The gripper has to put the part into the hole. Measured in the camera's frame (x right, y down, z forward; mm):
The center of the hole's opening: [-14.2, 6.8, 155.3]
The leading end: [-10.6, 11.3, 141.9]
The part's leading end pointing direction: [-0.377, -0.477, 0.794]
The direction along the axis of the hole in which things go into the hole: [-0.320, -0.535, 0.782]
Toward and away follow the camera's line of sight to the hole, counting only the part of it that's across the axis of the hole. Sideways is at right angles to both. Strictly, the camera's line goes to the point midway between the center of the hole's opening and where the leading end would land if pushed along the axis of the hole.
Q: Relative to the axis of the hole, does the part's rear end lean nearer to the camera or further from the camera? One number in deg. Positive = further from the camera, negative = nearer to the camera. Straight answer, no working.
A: -2
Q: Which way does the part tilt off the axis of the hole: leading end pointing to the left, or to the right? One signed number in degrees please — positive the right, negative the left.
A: -4
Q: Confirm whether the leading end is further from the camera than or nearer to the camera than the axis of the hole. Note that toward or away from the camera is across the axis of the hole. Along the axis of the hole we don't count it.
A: Nearer
